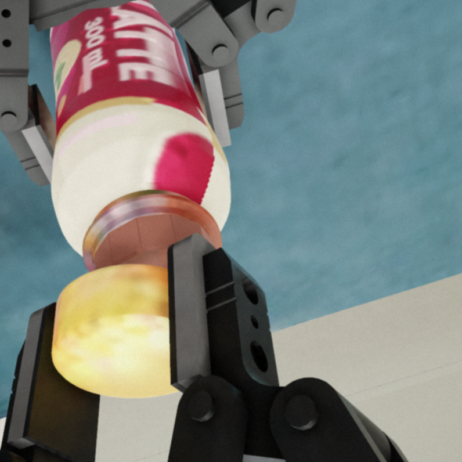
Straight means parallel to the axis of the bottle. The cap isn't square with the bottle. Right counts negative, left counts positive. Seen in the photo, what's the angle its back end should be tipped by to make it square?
-8°

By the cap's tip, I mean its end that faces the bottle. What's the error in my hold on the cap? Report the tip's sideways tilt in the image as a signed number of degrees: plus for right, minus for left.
8°

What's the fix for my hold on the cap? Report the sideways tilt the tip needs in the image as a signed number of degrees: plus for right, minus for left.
-8°

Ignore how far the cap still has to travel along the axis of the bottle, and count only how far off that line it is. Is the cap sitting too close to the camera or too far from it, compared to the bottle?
Too close

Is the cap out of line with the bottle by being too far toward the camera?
Yes

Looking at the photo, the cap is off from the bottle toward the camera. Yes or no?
Yes

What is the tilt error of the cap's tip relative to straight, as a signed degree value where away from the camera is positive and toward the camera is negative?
-7°

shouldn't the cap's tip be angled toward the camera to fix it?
no

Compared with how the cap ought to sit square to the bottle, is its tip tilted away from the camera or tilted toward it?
Toward it

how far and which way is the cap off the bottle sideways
7 mm left
